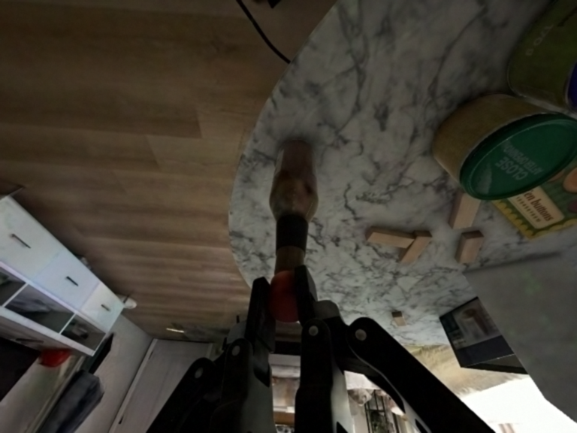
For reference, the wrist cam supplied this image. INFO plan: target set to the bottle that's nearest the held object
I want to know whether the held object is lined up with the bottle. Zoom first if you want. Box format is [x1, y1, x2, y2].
[240, 240, 340, 340]
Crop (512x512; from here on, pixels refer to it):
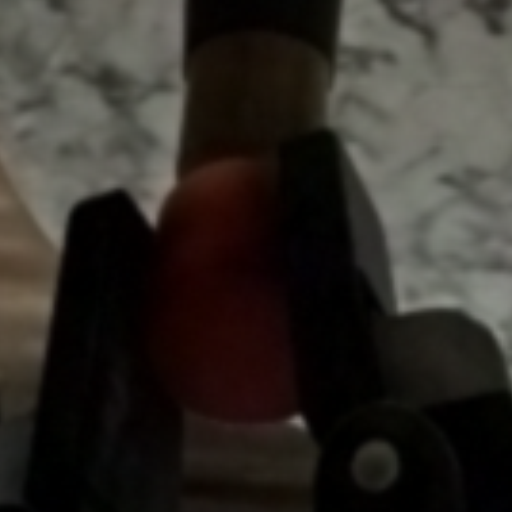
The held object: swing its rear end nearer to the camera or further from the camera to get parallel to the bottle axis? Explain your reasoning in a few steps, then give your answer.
If it were straight, the held object would be seen about 62° from end-on
It's seen about 40° from end-on
Its rear end leans 62 - 40 = 22° nearer to the camera, so its leading end points further from the camera
Answer: further
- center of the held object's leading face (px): (248, 236)
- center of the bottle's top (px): (251, 180)
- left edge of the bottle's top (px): (173, 175)
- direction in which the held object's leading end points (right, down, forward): [0.06, -0.36, 0.93]
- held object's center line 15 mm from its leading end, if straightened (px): (240, 351)
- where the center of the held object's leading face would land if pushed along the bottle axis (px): (251, 186)
